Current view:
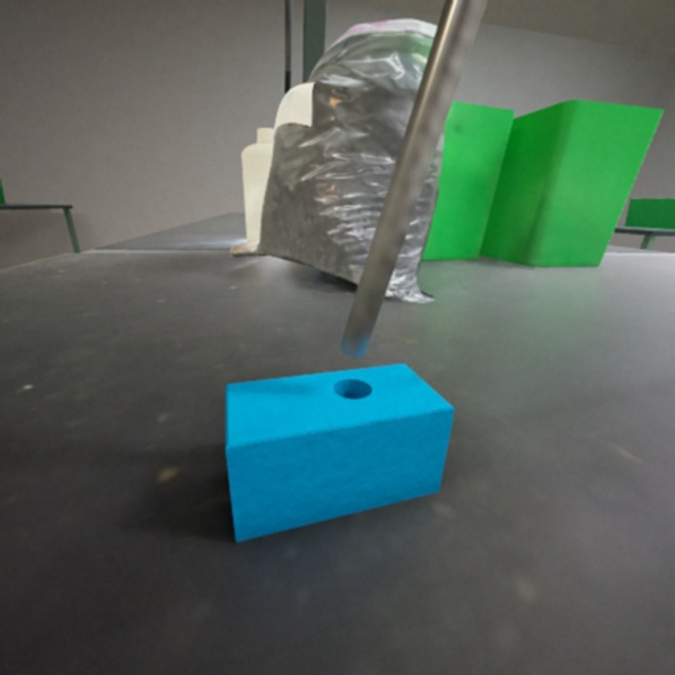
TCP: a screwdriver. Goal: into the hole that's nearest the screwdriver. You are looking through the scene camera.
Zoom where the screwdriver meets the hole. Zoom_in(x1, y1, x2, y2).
zoom_in(260, 240, 470, 450)
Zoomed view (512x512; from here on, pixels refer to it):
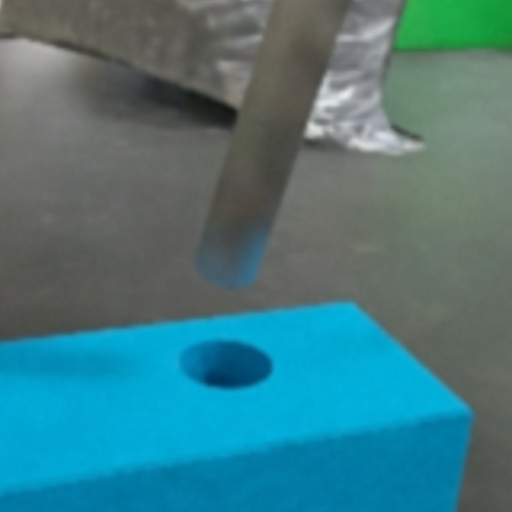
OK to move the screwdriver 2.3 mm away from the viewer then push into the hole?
No. Swing the screwdriver's back end 13° to the left and 4° away from the viewer, pivoting on its lower end. Then make that move, and push it straight in.
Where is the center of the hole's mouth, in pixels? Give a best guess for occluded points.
x=225, y=363
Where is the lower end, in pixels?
x=222, y=274
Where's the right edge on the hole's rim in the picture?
x=273, y=366
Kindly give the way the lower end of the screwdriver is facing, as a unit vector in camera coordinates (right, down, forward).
[-0.26, 0.86, 0.43]
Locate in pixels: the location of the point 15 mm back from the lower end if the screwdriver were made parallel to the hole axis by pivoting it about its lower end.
x=230, y=131
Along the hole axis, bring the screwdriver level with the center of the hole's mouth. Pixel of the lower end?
x=217, y=373
